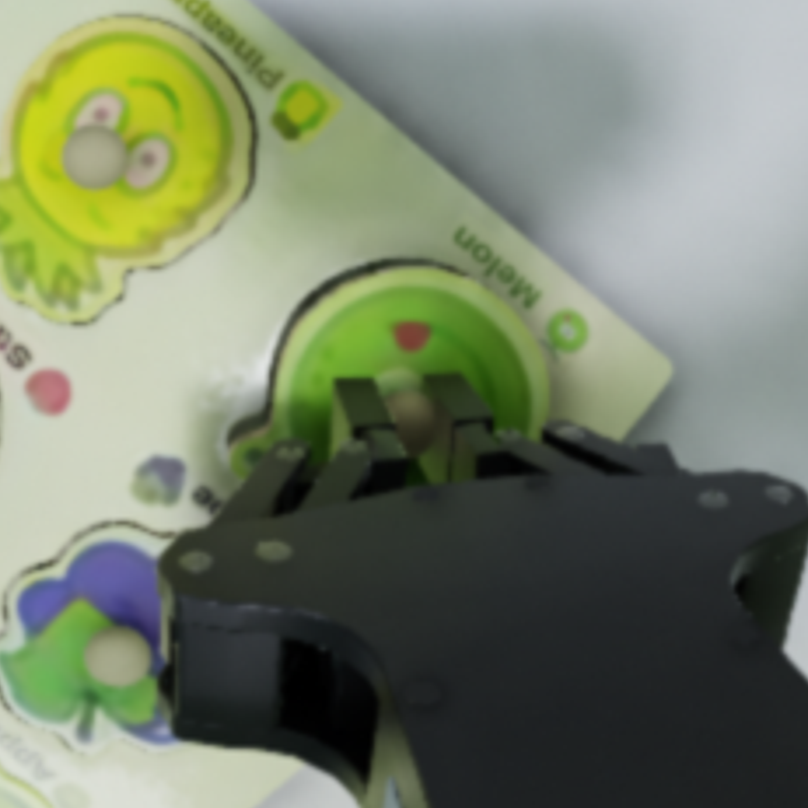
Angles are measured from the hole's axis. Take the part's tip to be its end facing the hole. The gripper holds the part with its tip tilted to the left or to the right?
The tip is tilted to the left.
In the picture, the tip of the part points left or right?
left
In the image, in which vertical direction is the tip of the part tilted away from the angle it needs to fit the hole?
Up
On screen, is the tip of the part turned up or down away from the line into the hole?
up
